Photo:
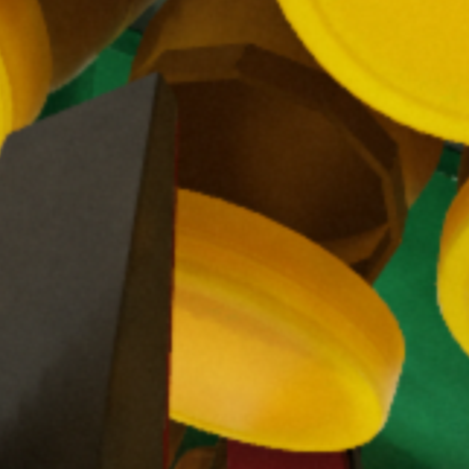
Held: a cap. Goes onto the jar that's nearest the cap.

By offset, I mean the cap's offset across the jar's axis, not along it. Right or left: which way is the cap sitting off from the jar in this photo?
right
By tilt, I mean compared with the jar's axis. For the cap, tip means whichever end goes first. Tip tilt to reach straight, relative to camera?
8.9° away from the camera.
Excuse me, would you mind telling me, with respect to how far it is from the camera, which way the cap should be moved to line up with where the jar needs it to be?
Nearer the camera
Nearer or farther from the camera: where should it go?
nearer
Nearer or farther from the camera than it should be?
farther
